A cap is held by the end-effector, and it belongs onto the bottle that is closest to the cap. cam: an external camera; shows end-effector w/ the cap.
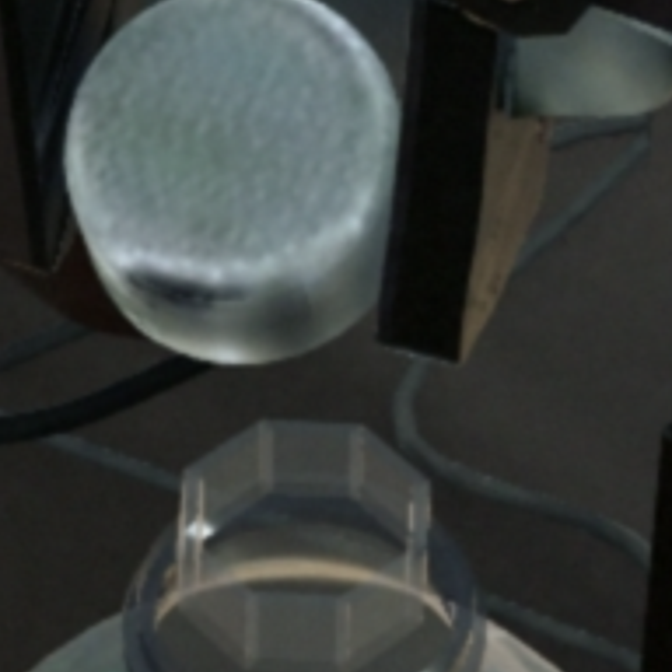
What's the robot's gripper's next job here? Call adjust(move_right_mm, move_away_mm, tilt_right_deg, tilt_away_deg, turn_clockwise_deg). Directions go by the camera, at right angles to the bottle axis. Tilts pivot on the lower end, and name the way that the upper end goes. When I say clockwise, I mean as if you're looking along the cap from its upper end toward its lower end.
adjust(4.4, -4.0, 8, 22, 0)
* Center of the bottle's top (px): [304, 513]
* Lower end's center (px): [249, 202]
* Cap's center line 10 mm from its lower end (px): [231, 150]
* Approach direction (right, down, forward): [-0.04, 0.66, 0.75]
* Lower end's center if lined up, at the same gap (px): [307, 240]
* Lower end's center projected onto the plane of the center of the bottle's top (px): [250, 476]
